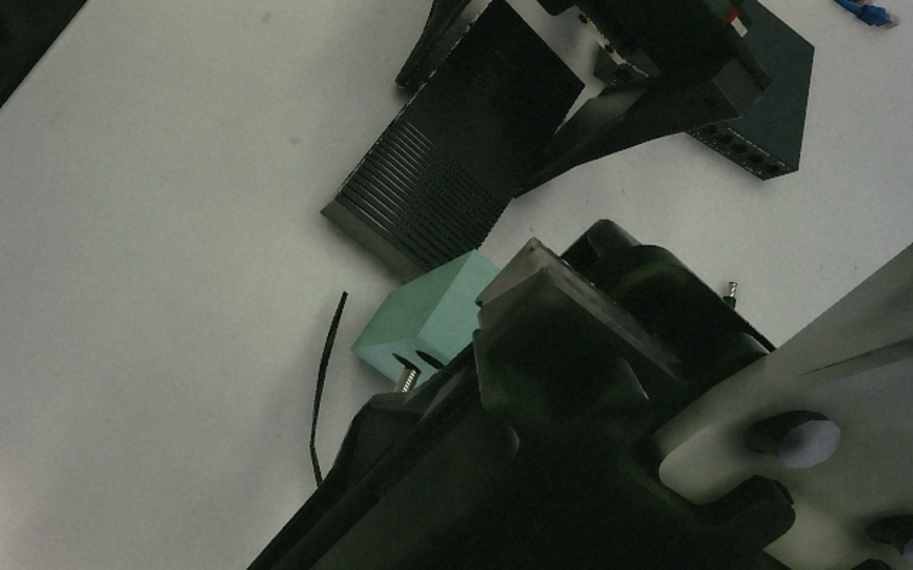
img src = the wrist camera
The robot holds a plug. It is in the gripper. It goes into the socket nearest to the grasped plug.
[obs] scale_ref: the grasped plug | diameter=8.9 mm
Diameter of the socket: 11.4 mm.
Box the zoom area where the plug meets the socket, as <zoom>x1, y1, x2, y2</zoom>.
<zoom>320, 290, 470, 440</zoom>
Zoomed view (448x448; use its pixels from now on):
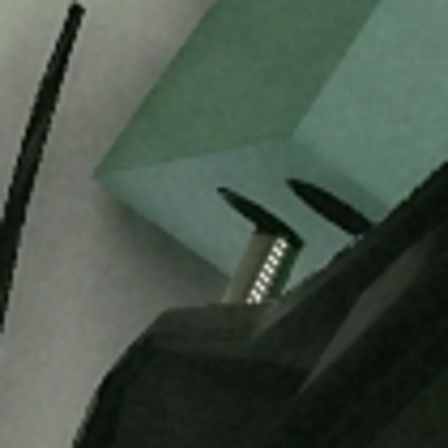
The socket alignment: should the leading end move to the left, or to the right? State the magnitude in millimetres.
right, 4 mm
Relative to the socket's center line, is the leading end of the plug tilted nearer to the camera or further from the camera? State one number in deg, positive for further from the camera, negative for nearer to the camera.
10
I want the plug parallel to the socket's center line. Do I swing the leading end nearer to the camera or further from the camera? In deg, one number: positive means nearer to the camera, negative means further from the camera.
10
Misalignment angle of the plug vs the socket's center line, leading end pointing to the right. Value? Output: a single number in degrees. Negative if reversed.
-8
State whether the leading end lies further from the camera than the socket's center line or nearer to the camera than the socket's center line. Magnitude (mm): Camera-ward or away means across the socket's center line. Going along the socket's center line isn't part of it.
Unclear from this view: somewhere between 6 mm nearer and 4 mm further. A closer look or another angle would help.
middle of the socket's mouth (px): [337, 212]
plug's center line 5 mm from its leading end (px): [260, 277]
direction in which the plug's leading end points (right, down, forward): [0.36, -0.79, 0.49]
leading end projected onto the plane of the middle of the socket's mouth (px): [307, 192]
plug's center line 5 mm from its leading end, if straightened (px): [253, 276]
